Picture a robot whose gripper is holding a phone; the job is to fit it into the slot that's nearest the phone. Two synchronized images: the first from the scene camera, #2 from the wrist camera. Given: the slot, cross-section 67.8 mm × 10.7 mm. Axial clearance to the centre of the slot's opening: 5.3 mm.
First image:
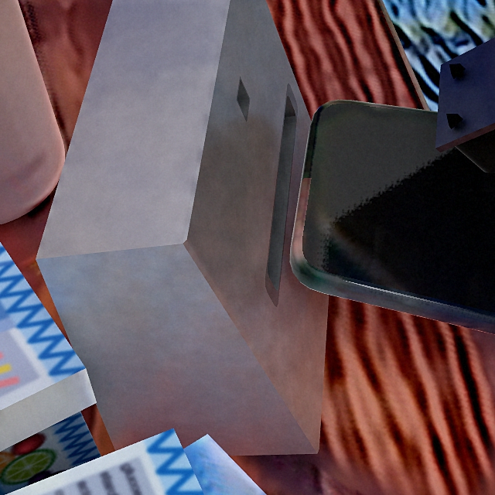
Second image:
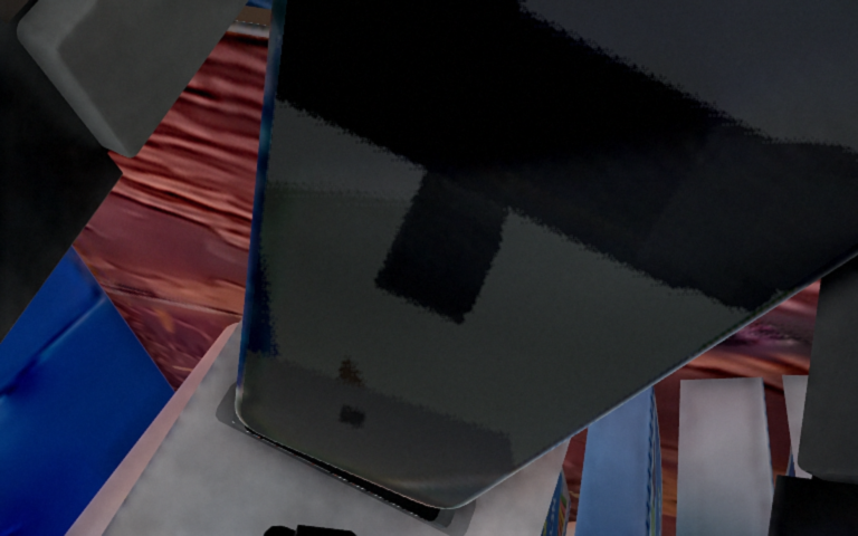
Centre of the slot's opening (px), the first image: (283, 187)
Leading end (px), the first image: (300, 185)
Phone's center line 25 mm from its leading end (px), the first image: (384, 200)
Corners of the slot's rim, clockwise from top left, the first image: (287, 92), (296, 115), (278, 294), (266, 272)
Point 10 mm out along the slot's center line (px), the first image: (315, 183)
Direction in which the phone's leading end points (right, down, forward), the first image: [-0.98, -0.17, 0.01]
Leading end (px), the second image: (347, 458)
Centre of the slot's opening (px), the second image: (347, 458)
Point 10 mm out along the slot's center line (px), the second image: (347, 457)
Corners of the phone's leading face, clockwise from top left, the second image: (262, 404), (441, 482), (434, 512), (246, 432)
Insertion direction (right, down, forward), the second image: [-0.17, 0.37, 0.92]
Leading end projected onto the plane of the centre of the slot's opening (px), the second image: (347, 458)
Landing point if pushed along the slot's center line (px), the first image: (282, 187)
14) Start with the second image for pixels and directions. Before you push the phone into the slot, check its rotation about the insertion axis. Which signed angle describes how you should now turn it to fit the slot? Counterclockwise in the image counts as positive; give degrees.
-4°
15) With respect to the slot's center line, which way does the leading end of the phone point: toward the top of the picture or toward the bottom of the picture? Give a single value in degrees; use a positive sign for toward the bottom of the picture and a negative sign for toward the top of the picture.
20
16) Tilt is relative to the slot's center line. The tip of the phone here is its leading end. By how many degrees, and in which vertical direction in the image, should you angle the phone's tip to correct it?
20° up
